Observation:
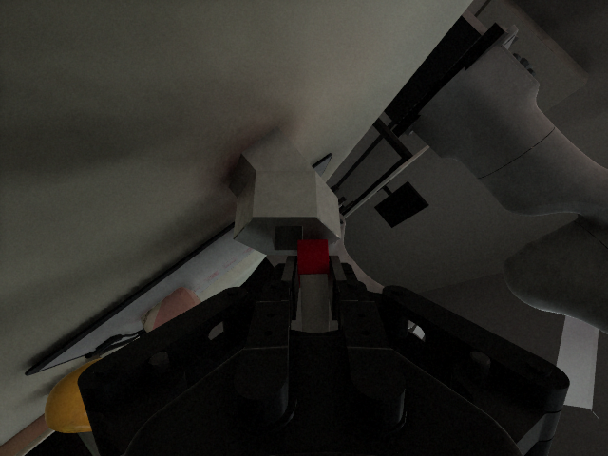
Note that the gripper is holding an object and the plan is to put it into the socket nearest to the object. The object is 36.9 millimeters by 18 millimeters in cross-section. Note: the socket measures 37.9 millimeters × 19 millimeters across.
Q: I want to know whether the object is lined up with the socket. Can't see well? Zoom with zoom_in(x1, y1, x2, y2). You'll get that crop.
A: zoom_in(220, 180, 380, 340)
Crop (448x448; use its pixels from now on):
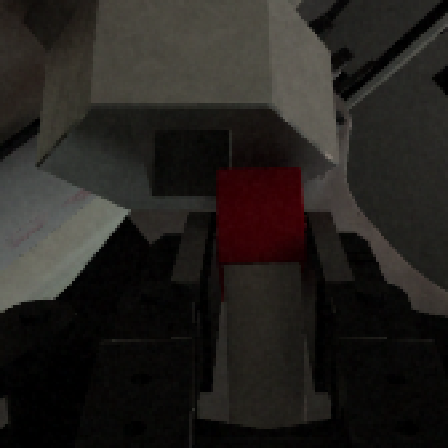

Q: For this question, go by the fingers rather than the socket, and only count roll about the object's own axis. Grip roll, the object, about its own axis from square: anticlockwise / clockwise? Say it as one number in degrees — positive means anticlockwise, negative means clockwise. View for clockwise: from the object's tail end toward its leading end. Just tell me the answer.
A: -1

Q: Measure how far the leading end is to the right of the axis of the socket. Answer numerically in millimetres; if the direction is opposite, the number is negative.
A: 15.5

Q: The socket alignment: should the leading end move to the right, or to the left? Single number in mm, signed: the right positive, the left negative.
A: -15.5

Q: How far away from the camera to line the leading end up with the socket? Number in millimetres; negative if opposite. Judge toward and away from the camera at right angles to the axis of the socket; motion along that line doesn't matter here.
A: -11.8

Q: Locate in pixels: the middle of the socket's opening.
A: [187, 167]

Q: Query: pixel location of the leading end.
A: [256, 197]

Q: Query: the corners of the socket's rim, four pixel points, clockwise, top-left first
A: [135, 130], [232, 129], [230, 196], [152, 197]

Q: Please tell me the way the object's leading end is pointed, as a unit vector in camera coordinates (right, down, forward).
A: [-0.02, -0.90, 0.43]

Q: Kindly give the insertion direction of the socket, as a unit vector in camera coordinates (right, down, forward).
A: [-0.02, -0.90, 0.43]

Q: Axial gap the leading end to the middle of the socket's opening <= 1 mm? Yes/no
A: No

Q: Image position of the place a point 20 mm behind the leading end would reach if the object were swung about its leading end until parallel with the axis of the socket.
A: [259, 282]

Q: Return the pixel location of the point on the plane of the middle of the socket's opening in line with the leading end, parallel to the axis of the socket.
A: [256, 185]

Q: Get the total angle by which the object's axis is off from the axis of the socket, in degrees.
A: 1
